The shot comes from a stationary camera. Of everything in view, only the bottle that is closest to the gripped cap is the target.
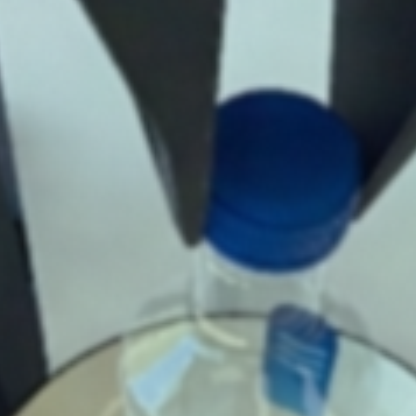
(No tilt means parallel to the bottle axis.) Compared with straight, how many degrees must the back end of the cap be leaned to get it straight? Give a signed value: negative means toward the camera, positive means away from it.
+14°

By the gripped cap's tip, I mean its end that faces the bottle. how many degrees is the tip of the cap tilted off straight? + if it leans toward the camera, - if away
-14°

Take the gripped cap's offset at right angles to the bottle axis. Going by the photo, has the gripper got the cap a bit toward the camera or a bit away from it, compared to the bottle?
A bit away from the camera, 2.6 mm.

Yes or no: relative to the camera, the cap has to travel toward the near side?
Yes

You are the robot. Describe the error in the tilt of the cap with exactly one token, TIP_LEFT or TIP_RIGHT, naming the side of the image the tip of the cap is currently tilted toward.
TIP_LEFT

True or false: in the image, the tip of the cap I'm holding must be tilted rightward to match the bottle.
True

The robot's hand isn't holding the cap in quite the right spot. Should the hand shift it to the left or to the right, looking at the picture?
It should shift it to the left.

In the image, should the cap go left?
Yes
